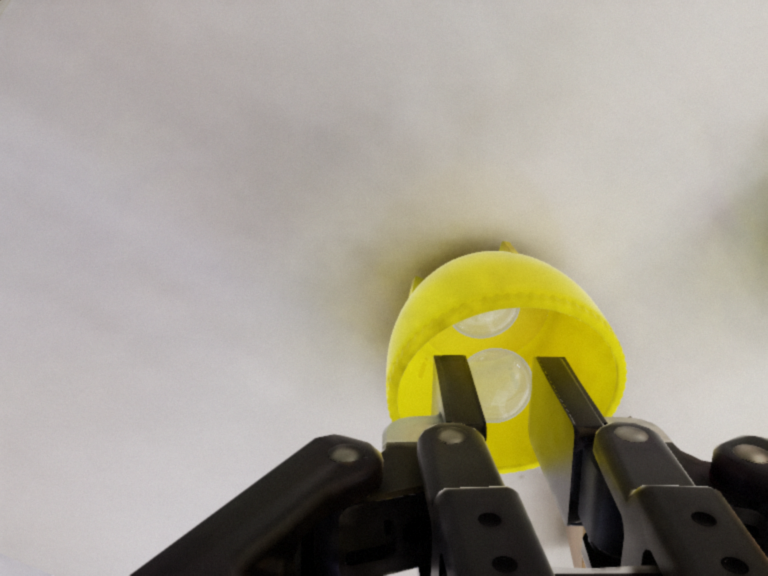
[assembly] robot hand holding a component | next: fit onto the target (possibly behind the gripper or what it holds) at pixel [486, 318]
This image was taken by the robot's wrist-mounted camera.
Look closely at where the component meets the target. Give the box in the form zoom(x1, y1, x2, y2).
zoom(340, 250, 540, 450)
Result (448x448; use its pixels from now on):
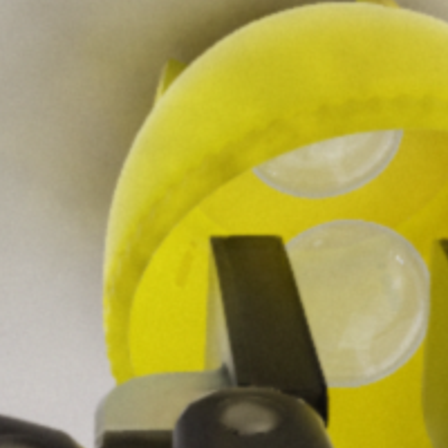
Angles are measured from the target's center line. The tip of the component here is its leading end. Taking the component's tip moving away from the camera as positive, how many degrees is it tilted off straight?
9°
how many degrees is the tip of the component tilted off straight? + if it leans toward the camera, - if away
-9°
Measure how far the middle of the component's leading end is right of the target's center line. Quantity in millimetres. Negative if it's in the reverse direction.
-3
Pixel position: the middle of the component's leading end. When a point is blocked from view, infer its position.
(340, 291)
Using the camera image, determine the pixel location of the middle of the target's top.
(328, 154)
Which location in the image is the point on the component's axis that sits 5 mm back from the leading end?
(347, 318)
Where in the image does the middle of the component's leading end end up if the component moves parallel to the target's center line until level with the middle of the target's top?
(305, 161)
